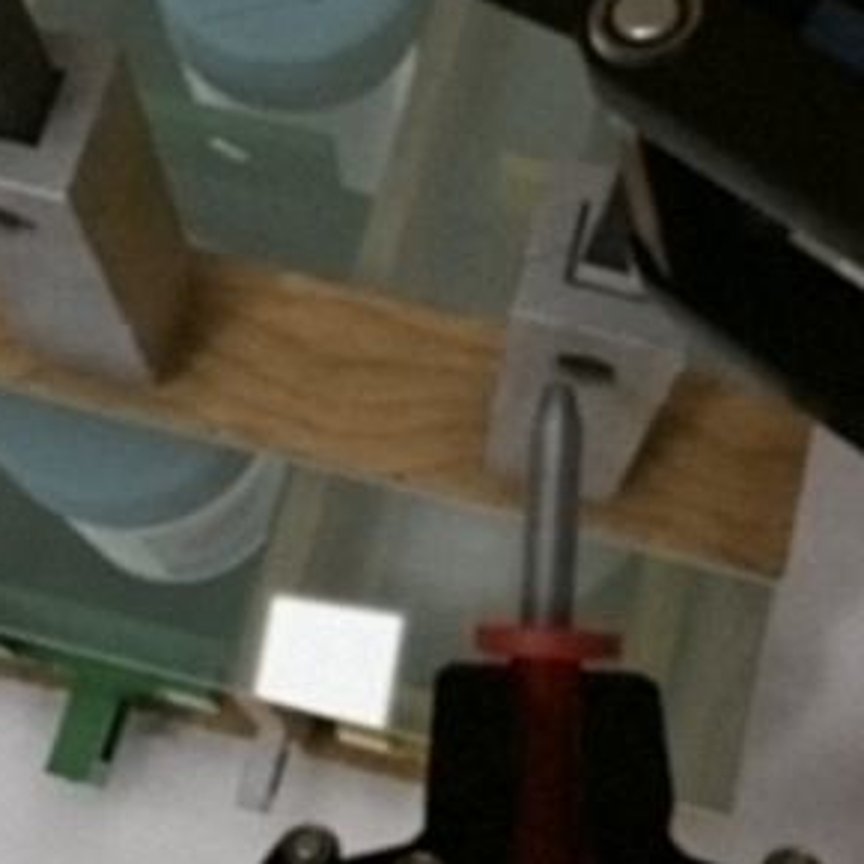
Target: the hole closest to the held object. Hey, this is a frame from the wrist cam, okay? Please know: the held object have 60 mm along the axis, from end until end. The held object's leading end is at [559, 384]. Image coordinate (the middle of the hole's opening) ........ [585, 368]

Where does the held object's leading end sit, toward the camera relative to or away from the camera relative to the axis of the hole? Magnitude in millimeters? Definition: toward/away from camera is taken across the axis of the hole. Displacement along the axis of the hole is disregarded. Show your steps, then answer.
Leading end at [559, 384], hole at [585, 368]
Gap along the axis ≈ 4.6 mm
Pushed straight in, it lands at [568, 347]
Its miss has a component of 17.2 px toward the camera
Scale that way ≈ 3.0 px/mm
Offset = 17.2 / 3.0 = 5.7 mm
=> toward, 5.7 mm
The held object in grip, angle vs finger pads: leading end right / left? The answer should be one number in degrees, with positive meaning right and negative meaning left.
0
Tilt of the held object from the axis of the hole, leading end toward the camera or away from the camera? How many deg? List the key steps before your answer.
If it were straight, the held object would be seen about 71° from end-on
It's seen about 82° from end-on
Its back end leans 82 - 71 = 11° away from the camera, so its leading end points toward the camera
=> toward, 11°
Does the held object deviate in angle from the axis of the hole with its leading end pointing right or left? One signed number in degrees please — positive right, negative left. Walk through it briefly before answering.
Leading end at [559, 384]
50 mm back along its center line: [534, 844]
If it were straight, that would be at [447, 835]
The difference has a component of 88.2 px right
At about 9.58 px/mm, that's 88.2 / 9.58 = 9.2 mm
Its back end leans asin(9.2 / 50) = 11° that way, so its leading end points left
=> -11
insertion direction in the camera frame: [0.24, -0.92, 0.31]
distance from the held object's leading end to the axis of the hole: 6.2 mm
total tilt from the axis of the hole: 15°
